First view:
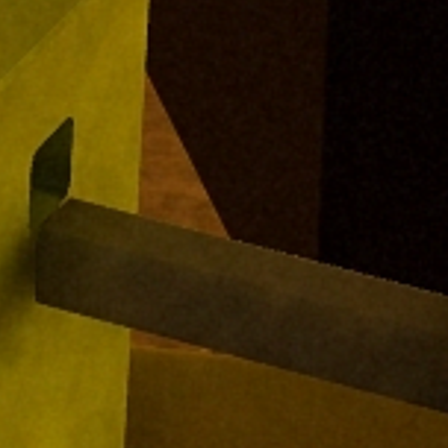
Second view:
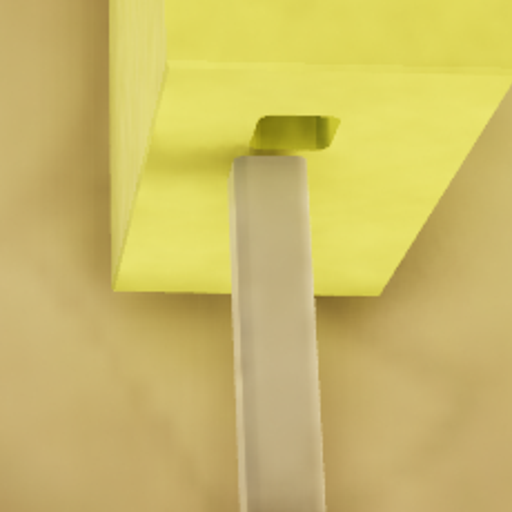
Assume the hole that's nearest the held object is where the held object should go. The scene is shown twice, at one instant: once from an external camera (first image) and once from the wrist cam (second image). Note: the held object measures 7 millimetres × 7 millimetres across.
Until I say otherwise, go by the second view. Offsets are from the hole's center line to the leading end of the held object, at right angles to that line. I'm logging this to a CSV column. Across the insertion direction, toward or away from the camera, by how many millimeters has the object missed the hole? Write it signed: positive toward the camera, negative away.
-5
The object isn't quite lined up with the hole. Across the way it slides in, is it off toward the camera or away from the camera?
away
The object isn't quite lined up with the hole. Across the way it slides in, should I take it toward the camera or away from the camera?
toward
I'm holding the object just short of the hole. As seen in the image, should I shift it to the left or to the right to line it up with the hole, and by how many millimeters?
To the right, 3 mm
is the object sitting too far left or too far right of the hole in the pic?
too far left
